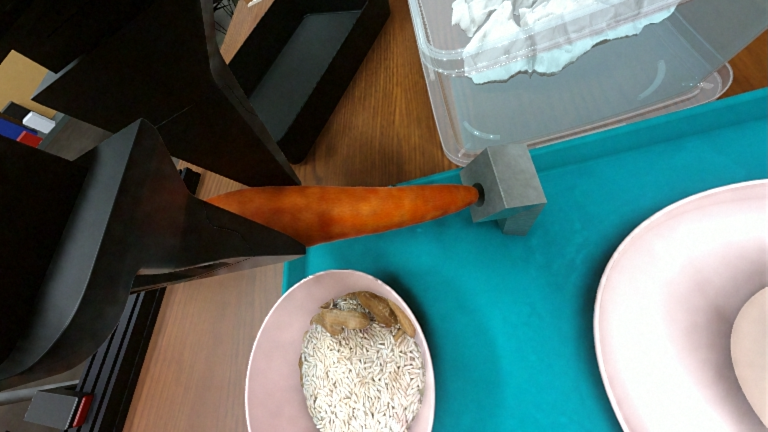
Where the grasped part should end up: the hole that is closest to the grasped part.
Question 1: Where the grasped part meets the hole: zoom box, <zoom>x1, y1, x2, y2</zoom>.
<zoom>380, 140, 520, 280</zoom>
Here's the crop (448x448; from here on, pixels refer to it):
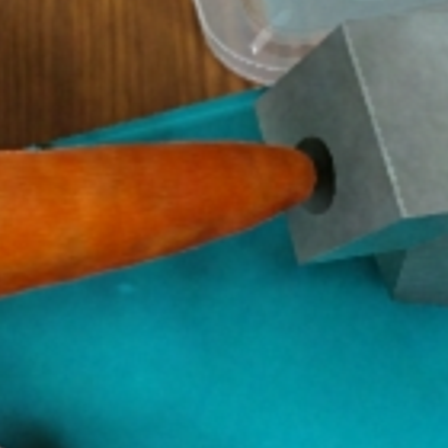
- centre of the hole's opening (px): [312, 176]
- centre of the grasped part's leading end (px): [312, 174]

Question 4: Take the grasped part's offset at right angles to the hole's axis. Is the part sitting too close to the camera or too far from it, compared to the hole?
Too close
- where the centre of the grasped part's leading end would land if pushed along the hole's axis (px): [332, 172]
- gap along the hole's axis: 3.8 mm

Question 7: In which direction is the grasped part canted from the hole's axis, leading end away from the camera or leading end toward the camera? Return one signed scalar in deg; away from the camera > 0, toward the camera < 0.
0

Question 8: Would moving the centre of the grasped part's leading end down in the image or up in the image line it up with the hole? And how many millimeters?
down, 0.2 mm
